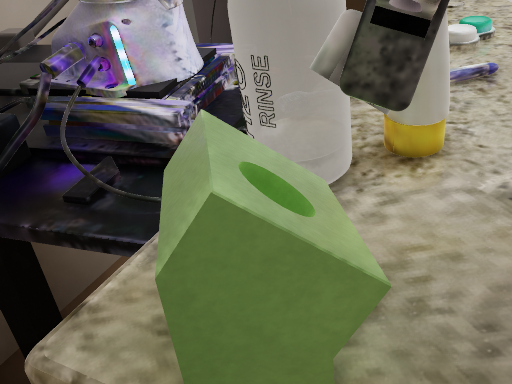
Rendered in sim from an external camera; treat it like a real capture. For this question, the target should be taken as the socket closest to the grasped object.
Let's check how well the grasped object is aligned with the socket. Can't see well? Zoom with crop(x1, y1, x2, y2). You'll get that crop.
crop(190, 0, 460, 270)
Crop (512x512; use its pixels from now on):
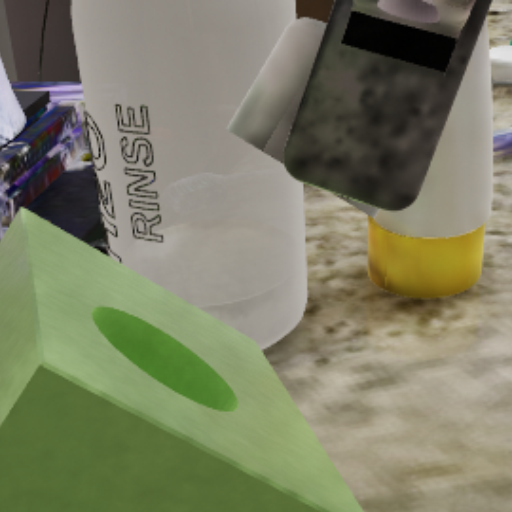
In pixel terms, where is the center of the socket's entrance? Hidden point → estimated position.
(165, 357)
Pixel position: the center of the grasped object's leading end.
(299, 173)
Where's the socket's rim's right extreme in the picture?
(238, 406)
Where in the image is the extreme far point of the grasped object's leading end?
(299, 173)
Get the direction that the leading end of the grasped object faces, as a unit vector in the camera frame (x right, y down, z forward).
[-0.50, 0.83, 0.24]
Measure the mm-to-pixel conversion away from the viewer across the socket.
1.4
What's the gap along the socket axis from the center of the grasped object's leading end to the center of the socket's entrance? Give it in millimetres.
41.0 mm
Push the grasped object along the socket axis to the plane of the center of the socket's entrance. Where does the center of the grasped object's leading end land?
(173, 358)
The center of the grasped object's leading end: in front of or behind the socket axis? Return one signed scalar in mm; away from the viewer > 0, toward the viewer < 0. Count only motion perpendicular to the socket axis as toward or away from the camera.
+2.8
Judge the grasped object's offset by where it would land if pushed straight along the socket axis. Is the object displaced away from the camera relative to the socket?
Yes
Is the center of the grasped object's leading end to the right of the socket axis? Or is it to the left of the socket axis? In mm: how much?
1.2 mm right
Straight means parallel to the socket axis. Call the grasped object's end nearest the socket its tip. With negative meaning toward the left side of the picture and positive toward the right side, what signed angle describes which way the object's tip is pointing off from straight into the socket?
+3°
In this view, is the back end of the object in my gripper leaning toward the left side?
Yes
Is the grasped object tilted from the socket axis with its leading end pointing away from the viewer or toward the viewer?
toward
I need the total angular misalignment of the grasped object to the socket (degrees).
4
